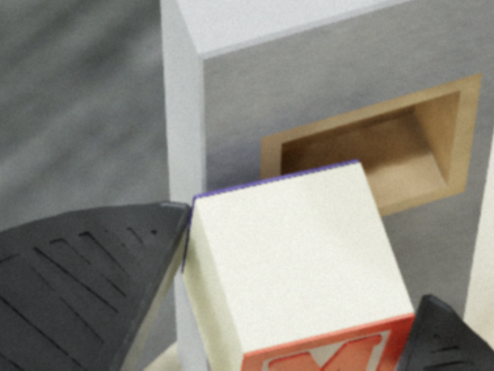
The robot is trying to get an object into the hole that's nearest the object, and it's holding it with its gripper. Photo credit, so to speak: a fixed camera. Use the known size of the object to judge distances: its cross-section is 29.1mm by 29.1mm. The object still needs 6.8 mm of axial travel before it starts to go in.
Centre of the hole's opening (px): (367, 166)
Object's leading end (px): (268, 216)
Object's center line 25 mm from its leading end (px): (311, 345)
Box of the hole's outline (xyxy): [279, 90, 460, 238]
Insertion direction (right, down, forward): [-0.36, -0.79, 0.50]
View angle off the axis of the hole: 62°
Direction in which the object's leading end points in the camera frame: [-0.31, -0.83, 0.46]
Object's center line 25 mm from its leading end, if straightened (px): (318, 339)
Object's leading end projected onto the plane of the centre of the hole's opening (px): (255, 183)
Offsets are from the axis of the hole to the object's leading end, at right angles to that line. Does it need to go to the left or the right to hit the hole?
right
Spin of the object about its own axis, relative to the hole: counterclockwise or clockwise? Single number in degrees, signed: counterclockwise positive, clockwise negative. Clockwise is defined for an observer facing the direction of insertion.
-4
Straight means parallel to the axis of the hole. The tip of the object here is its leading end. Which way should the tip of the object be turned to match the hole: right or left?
Left
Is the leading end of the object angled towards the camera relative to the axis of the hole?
Yes
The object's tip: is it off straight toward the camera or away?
Toward, by 3°.
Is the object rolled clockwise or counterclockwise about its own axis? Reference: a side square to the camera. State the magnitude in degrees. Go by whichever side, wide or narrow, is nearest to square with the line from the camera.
Clockwise, 14°
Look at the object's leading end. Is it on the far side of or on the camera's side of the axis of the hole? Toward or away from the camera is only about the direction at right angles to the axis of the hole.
Camera's side
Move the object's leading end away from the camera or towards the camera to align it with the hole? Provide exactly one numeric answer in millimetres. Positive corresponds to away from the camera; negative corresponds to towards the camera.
+10.0
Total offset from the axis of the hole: 21.8 mm
